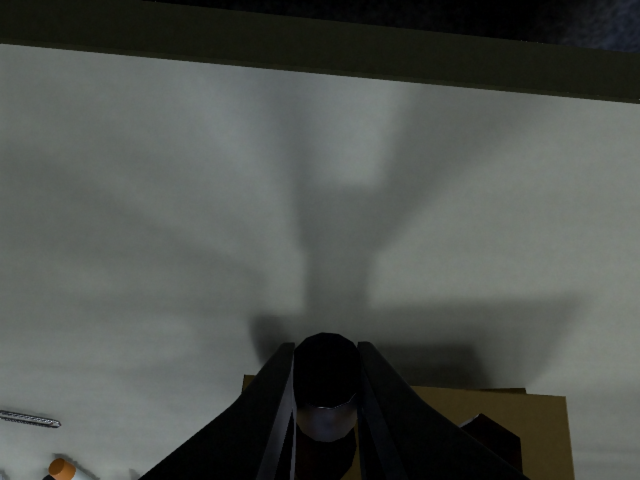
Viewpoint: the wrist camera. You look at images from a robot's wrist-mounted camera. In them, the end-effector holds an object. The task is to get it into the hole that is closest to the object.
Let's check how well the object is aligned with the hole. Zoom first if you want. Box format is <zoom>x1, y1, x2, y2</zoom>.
<zoom>240, 250, 470, 480</zoom>
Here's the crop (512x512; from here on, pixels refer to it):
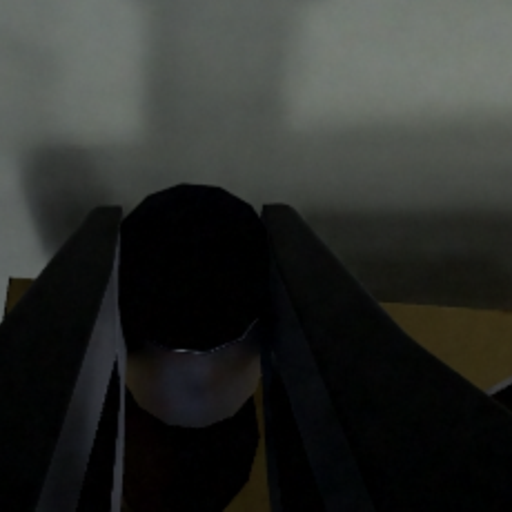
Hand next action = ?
Swing the object's rear end 6 degrees to the left, pivoting on its leading end. Shift the object 3.3 mm to the left and 9.0 mm toward the bottom of the picture. Then slide it straight in.
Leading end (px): [191, 350]
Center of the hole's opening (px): [167, 429]
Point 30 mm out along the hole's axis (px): [129, 404]
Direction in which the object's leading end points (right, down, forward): [0.01, 0.47, 0.88]
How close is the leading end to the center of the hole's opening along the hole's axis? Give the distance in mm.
Unclear when looking along the axis: roughly 0 to 7 mm. A side view would settle it.
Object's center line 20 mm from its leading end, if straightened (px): [171, 324]
